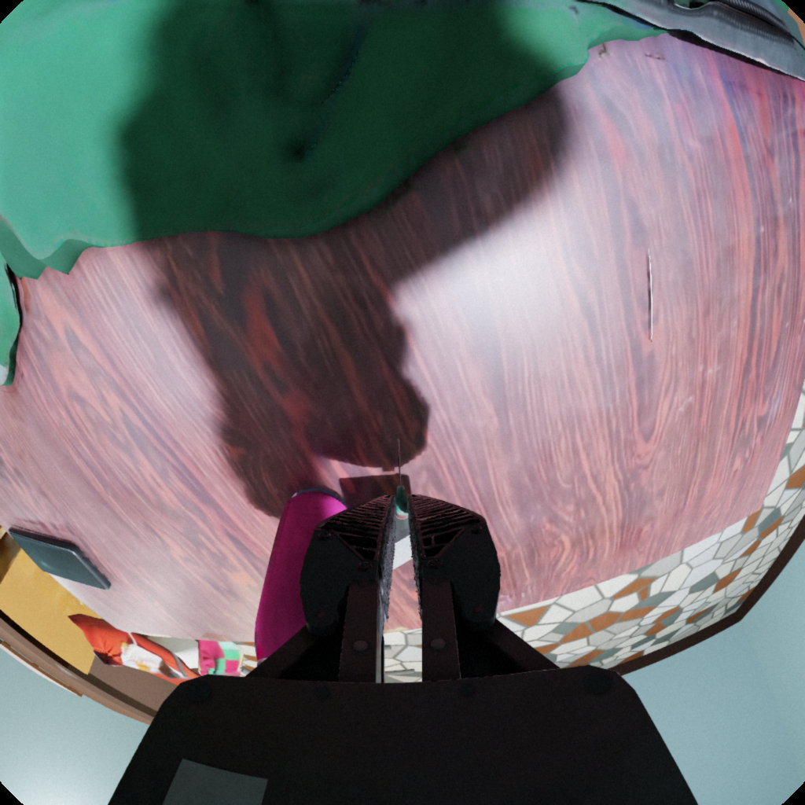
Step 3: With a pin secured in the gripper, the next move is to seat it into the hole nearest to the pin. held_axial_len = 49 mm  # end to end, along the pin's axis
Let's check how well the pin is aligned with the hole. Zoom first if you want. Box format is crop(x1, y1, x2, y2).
crop(340, 450, 440, 550)
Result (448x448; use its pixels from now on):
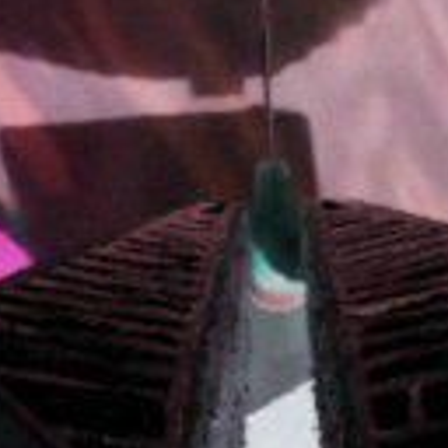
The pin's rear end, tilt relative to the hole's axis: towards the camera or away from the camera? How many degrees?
Away, 12 degrees
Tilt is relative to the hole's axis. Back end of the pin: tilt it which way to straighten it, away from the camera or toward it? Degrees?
Toward the camera, 12°
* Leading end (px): (279, 287)
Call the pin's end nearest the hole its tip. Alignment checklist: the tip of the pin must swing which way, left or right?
right
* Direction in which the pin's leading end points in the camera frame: [0.04, 0.82, 0.57]
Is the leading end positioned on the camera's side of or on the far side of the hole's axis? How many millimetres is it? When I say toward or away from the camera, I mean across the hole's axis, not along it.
Far side, 2.8 mm
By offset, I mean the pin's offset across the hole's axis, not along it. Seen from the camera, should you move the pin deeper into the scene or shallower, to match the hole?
Shallower
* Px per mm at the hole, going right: 9.0
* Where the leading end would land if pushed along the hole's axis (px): (281, 298)
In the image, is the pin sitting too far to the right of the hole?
Yes
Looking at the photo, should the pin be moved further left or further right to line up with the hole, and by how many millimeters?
Further left, 1.0 mm
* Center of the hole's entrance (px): (274, 321)
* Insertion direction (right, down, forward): [0.05, 0.69, 0.73]
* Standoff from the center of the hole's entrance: 2.9 mm
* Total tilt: 12 degrees
